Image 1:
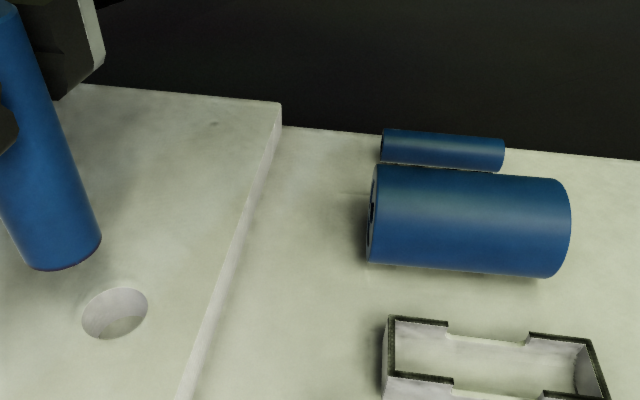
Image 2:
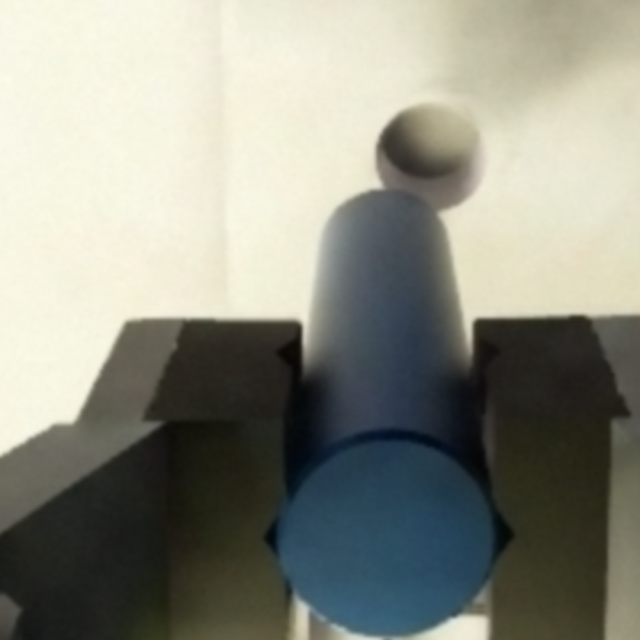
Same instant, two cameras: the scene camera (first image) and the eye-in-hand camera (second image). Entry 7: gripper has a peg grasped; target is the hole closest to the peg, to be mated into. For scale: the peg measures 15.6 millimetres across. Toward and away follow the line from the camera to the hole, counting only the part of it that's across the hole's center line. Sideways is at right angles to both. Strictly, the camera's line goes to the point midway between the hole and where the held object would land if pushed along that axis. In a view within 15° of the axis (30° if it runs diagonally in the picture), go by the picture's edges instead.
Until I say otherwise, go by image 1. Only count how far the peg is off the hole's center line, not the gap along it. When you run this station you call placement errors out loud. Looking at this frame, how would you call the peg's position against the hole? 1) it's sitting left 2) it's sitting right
1
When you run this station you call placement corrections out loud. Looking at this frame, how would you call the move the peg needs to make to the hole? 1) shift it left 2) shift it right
2
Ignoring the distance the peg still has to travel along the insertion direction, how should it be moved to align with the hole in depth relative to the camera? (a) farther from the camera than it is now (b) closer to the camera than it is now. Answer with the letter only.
a
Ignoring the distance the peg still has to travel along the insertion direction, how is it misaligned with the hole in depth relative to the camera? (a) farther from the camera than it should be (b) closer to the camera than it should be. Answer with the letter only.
b
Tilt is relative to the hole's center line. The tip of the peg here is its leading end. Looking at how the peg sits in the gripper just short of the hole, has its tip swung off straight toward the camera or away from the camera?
Its tip has swung 2° toward the camera.
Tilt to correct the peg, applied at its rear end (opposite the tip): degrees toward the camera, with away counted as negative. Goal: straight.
2°
